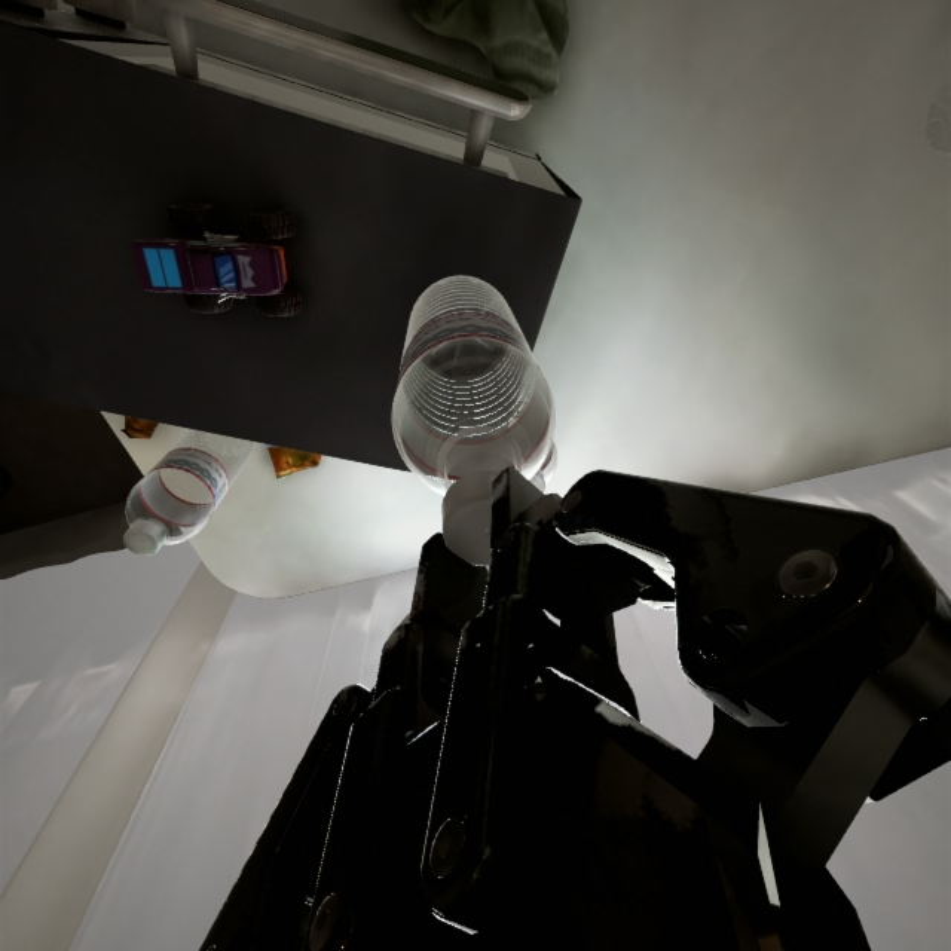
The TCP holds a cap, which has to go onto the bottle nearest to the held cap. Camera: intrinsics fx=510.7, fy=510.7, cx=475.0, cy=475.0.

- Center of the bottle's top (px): (480, 466)
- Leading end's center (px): (485, 508)
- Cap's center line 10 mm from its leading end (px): (487, 527)
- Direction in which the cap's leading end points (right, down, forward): [-0.05, -0.50, 0.87]
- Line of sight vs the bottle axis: 30°
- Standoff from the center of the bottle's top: 15 mm
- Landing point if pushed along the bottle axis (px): (481, 484)

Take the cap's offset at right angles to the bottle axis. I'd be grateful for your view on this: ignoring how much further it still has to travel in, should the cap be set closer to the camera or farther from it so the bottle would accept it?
closer

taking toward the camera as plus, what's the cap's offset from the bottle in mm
-7 mm
